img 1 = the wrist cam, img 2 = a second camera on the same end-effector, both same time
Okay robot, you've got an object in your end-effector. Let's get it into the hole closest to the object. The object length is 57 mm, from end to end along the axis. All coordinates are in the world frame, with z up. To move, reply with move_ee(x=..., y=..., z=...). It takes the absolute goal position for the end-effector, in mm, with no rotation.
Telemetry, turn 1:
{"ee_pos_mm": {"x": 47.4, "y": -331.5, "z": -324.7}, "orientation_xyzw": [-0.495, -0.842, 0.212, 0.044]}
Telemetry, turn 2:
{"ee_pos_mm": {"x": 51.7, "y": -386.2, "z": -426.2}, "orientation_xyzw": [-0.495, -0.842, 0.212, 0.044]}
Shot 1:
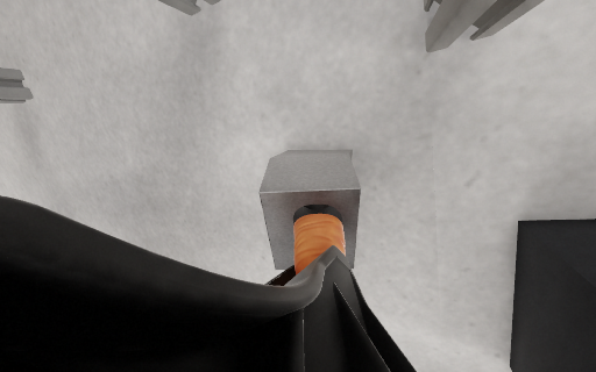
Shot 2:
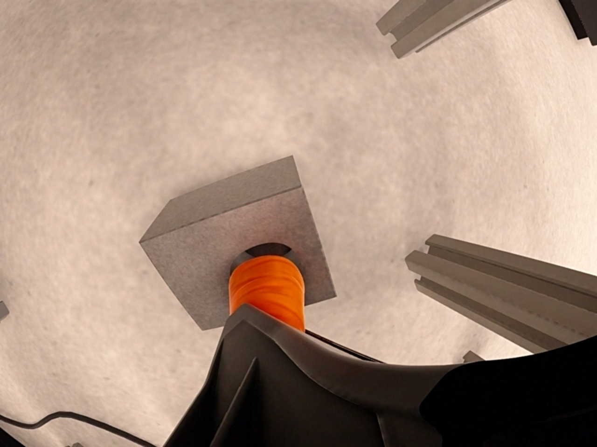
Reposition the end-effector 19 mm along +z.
move_ee(x=51.7, y=-386.2, z=-407.2)
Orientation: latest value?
[-0.495, -0.842, 0.212, 0.044]
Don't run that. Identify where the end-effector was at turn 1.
{"x": 47.4, "y": -331.5, "z": -324.7}
